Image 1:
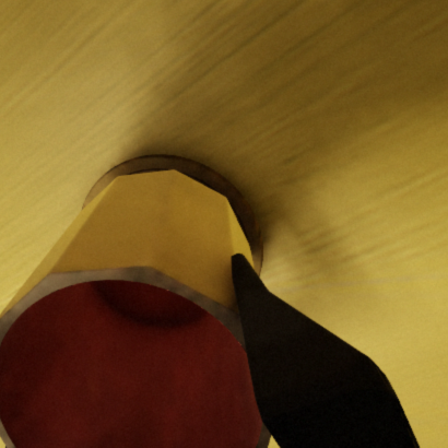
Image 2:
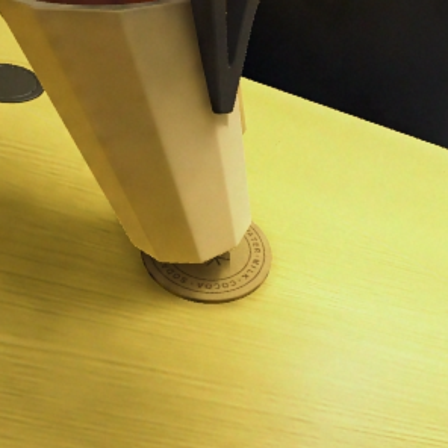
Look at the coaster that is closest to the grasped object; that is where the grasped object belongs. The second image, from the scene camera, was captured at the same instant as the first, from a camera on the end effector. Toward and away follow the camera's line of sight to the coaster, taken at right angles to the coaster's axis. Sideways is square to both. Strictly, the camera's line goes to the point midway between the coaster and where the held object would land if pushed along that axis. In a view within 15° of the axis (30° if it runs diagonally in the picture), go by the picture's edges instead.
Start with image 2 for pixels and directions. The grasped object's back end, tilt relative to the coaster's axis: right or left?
Left
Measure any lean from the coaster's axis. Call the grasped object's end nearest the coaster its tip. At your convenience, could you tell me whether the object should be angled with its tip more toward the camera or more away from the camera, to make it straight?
Away
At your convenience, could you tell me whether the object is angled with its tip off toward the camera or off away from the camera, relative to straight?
Toward
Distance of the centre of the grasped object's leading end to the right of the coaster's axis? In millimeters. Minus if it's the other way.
-11
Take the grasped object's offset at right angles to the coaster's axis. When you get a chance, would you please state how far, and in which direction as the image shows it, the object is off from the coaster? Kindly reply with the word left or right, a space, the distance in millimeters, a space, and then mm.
left 11 mm
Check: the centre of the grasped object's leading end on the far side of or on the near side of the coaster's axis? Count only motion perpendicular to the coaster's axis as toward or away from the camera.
Near side
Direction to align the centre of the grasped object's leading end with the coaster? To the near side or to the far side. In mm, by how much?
Far side, 2 mm
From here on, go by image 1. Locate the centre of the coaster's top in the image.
(164, 248)
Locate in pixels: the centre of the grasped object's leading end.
(159, 252)
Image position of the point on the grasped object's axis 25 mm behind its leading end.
(153, 276)
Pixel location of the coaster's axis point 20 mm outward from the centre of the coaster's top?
(153, 266)
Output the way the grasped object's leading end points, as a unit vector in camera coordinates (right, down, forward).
[0.16, -0.28, 0.95]
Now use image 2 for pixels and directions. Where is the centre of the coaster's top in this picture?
(209, 247)
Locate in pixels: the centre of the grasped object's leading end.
(192, 223)
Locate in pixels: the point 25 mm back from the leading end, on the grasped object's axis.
(180, 187)
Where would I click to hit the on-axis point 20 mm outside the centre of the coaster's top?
(208, 226)
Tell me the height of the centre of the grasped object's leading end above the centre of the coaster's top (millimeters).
24 mm
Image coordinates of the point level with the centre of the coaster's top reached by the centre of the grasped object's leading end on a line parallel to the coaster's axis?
(195, 249)
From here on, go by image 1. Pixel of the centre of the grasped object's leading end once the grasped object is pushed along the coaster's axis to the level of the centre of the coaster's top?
(172, 231)
